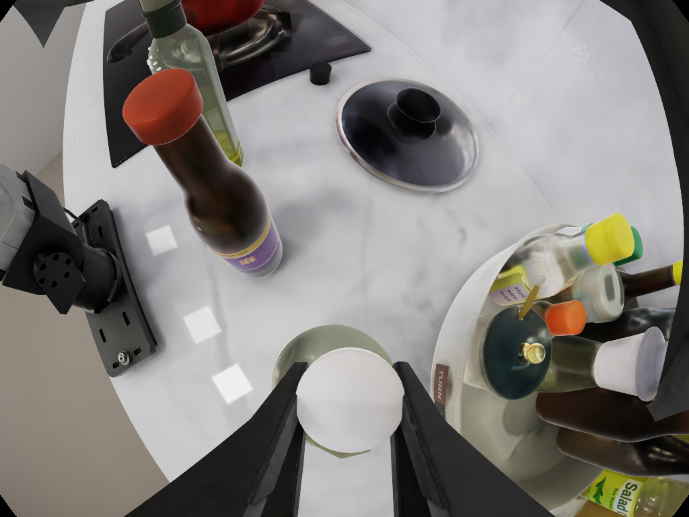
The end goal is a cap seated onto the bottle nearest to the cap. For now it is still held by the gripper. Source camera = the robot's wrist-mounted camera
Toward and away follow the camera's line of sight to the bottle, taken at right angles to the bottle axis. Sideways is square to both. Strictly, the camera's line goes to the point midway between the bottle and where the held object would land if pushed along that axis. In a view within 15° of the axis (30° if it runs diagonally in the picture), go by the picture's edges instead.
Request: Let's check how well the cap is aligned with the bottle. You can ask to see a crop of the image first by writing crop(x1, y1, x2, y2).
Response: crop(250, 267, 500, 517)
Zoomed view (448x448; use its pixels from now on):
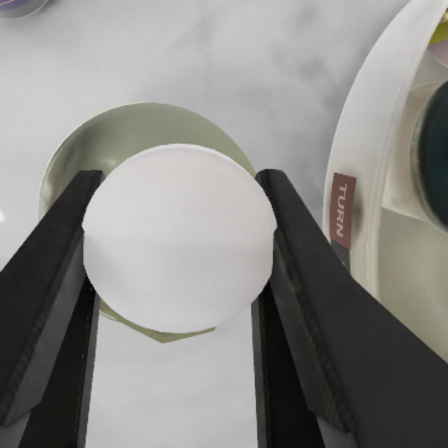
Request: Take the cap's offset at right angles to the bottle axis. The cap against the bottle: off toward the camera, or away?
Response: toward the camera
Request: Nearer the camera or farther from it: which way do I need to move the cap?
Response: Farther from it.
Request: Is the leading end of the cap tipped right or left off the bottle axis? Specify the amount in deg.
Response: Right, 6°
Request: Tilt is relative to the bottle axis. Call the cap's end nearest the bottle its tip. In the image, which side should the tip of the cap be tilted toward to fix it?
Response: Left
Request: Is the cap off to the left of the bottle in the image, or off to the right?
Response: It's off to the right.
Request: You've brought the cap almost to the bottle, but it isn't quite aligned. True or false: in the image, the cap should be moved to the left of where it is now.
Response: True
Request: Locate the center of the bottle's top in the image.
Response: (173, 283)
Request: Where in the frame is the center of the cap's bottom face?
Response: (179, 230)
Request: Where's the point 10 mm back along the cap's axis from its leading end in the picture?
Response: (179, 244)
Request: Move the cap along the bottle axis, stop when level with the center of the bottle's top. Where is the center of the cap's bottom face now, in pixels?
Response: (176, 224)
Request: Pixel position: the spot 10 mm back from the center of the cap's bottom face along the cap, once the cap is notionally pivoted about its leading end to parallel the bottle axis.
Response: (186, 243)
